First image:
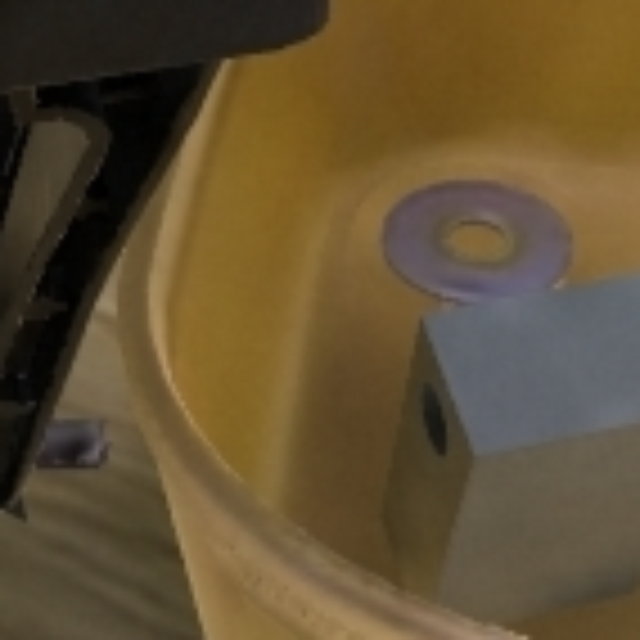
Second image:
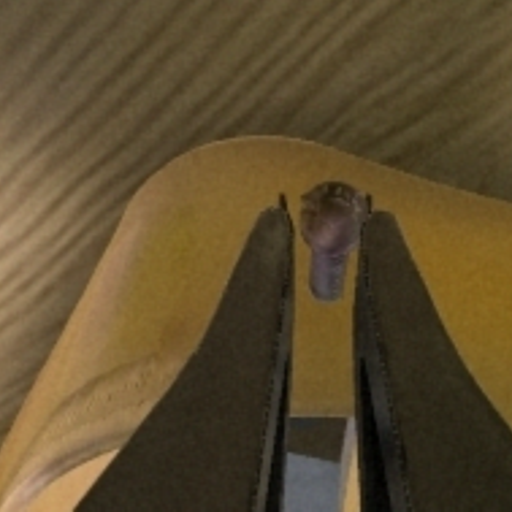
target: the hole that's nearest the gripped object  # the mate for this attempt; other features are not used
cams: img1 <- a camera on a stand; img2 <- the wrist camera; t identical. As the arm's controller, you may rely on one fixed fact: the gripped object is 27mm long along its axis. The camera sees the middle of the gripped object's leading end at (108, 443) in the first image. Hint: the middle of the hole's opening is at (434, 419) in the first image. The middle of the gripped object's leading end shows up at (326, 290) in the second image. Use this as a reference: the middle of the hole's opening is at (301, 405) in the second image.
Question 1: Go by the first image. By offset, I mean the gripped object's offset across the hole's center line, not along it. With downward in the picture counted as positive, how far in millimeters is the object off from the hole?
-4.3 mm

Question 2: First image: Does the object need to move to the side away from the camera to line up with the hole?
No

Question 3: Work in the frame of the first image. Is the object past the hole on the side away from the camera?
Yes

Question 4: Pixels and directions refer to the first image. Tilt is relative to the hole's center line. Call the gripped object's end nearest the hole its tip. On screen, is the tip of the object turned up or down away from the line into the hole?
down

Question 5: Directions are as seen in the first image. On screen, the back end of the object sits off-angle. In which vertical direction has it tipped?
Up

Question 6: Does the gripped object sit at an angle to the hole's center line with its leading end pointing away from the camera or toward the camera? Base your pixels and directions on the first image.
Away
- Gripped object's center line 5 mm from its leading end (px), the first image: (63, 445)
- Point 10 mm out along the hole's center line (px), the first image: (348, 436)
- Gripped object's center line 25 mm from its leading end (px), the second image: (328, 211)
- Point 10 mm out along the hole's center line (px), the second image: (301, 374)
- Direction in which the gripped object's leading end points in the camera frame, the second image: [0.05, 0.64, 0.77]
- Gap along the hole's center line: 36.1 mm
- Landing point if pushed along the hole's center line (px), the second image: (324, 416)
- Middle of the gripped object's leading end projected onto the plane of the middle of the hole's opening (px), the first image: (423, 382)
